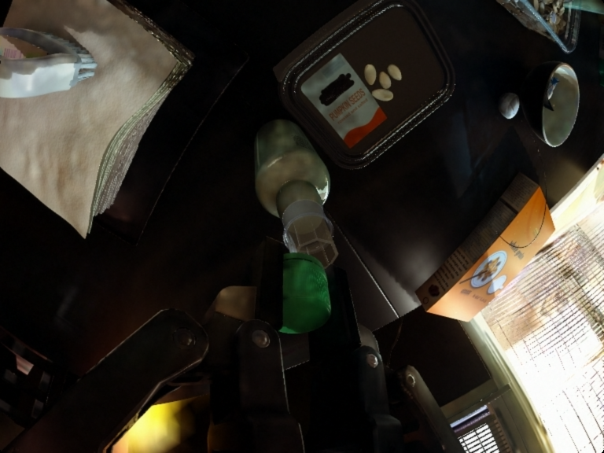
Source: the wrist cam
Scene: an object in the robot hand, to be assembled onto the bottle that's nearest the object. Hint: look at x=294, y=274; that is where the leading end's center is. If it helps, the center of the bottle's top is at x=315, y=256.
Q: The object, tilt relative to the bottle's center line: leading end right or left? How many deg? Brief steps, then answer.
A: Leading end at x=294, y=274
20 mm back along its center line: x=296, y=315
If it were straight, that would be at x=302, y=314
The difference has a component of 6.3 px left
At about 2.79 px/mm, that's 6.3 / 2.79 = 2.3 mm
Its rear end leans asin(2.3 / 20) = 7° that way, so its leading end points right
Final answer: right, 7°

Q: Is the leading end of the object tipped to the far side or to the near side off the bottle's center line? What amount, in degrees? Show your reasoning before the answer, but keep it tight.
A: If it were straight, the object would be seen about 48° from end-on
It's seen about 47° from end-on
Its rear end leans 48 - 47 = 1° to the near side, so its leading end points to the far side
Final answer: far side, 1°

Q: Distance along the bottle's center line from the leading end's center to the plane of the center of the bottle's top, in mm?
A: 7.3 mm

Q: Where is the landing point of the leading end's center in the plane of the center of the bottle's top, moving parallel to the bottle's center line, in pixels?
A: x=291, y=262
